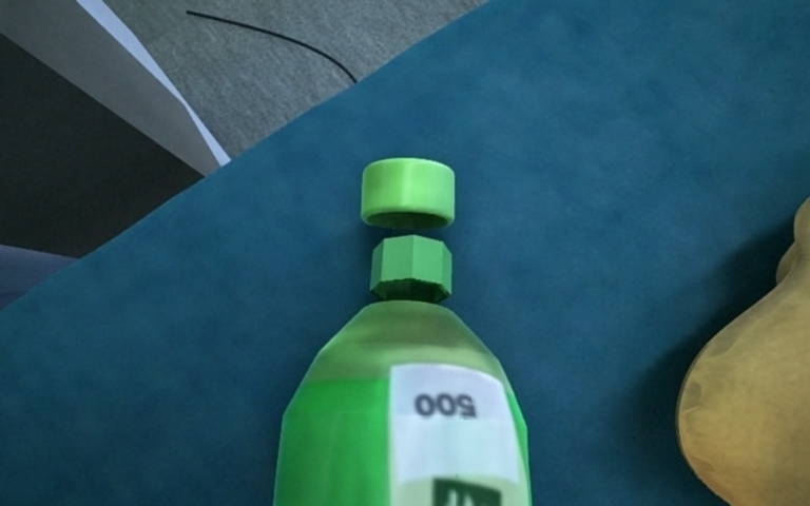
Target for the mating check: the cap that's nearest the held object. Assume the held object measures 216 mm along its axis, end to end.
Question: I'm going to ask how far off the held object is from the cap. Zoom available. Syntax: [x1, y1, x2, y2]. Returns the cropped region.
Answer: [170, 66, 610, 506]
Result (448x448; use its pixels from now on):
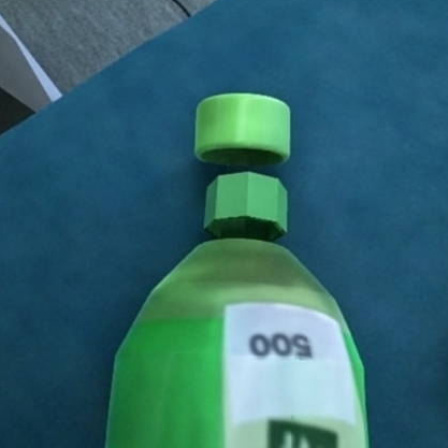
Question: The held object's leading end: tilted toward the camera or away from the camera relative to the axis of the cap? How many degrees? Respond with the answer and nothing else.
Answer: away, 16 degrees
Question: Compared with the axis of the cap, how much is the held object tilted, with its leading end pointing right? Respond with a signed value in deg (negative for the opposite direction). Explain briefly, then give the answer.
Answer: Leading end at [247, 189]
50 mm back along its center line: [239, 352]
If it were straight, that would be at [241, 350]
The difference has a component of 2.3 px left
At about 3.41 px/mm, that's 2.3 / 3.41 = 0.7 mm
Its rear end leans asin(0.7 / 50) = 1° that way, so its leading end points right
Answer: +1
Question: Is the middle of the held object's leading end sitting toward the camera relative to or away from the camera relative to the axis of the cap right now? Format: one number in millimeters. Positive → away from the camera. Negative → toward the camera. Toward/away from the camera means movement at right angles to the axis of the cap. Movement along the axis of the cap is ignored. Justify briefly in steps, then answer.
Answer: Leading end at [247, 189], cap at [242, 157]
Gap along the axis ≈ 10.2 mm
Pushed straight in, it lands at [248, 158]
Its miss has a component of 1.1 px away from the camera
Scale that way ≈ 0.66 px/mm
Offset = 1.1 / 0.66 = 1.7 mm
Answer: +1.7
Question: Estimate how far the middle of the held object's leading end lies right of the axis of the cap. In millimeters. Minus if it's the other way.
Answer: +2.0
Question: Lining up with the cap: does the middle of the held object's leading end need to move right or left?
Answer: left
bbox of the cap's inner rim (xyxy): [200, 147, 284, 165]
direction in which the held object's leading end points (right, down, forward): [0.05, -0.91, 0.42]
